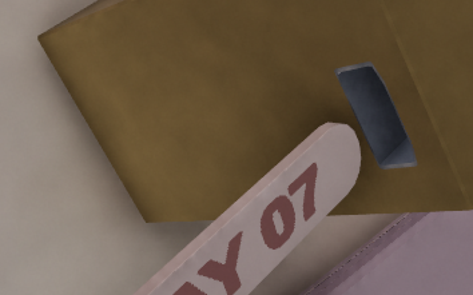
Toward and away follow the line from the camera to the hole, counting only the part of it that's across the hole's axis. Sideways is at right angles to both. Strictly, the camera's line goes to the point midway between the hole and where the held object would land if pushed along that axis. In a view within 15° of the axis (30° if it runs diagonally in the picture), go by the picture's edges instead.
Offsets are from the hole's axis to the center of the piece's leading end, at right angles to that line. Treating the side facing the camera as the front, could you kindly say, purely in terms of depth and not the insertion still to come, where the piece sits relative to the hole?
Behind it
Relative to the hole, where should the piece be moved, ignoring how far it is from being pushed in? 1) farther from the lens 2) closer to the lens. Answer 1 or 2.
2
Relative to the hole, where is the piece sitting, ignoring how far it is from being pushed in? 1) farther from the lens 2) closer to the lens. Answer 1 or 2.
1
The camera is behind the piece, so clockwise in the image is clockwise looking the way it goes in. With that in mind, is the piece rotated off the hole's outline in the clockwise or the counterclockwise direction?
It's rotated off in the clockwise direction.
